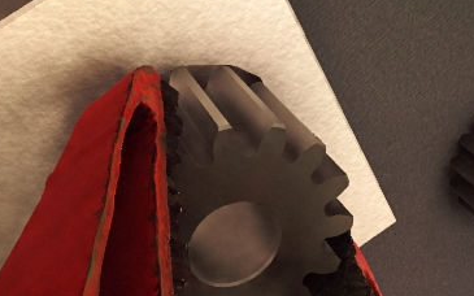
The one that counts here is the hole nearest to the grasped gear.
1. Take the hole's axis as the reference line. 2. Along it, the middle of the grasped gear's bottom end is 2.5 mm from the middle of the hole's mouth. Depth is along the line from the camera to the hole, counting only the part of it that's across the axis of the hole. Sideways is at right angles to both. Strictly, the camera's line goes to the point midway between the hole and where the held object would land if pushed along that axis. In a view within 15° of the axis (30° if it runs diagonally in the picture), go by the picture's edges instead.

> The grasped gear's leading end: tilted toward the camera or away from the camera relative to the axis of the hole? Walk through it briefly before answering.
Leading end at [189, 166]
20 mm back along its center line: [224, 226]
If it were straight, that would be at [226, 230]
The difference has a component of 4.7 px toward the camera
At about 4.58 px/mm, that's 4.7 / 4.58 = 1.0 mm
Its rear end leans asin(1.0 / 20) = 3° that way, so its leading end points away from the camera
Answer: away
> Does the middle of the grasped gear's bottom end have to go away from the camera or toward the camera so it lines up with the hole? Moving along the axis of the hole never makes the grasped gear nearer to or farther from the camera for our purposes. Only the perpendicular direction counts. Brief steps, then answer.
Leading end at [189, 166], hole at [194, 169]
Gap along the axis ≈ 2.5 mm
Pushed straight in, it lands at [186, 160]
Its miss has a component of 12.4 px toward the camera
Scale that way ≈ 4.13 px/mm
Offset = 12.4 / 4.13 = 3.0 mm
Answer: away
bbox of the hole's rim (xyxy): [79, 65, 297, 262]
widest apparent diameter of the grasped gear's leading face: 222 px
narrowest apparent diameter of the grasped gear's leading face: 184 px
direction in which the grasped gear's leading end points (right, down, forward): [-0.32, -0.34, 0.88]
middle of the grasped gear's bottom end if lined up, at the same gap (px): [198, 176]
